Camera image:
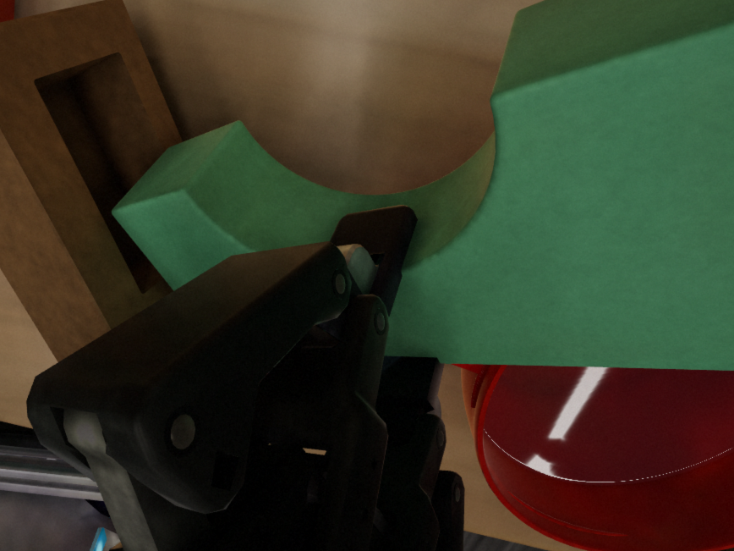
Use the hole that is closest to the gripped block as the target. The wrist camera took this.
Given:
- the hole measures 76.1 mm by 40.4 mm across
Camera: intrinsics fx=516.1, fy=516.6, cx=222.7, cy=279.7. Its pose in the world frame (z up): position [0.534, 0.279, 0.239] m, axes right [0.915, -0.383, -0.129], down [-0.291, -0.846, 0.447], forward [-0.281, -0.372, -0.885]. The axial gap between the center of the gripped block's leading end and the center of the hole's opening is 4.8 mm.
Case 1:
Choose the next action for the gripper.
Swing the gripped block's rear end 4° farther from the camera, pivoting on its leading end. Roll it 13° clockwise, as seen from its rear end. Shift the gripped block 34.3 mm up in the image and 19.1 mm closer to the camera. Then push it straight in.
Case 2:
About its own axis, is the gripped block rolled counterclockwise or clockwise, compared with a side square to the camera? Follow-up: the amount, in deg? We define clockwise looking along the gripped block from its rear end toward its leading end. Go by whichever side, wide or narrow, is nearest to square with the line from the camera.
Counterclockwise, 36°
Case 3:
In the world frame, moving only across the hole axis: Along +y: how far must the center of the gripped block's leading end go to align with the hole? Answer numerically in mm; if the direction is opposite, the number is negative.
38.5
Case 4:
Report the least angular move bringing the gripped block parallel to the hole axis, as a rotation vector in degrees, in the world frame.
[1, 3, -2]
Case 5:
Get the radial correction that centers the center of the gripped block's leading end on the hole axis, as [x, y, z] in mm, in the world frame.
[-3.2, 38.5, 6.9]
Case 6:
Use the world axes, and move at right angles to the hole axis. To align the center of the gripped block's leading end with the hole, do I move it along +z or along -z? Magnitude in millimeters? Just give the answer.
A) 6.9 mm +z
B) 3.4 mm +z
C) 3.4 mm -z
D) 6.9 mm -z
A
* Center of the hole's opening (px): x=131, y=173
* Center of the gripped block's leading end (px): x=197, y=256
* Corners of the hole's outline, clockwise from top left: x=32, y=79, x=120, y=51, x=204, y=242, x=142, y=295
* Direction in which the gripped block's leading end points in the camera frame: [-0.73, 0.08, 0.68]
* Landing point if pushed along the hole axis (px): x=187, y=257
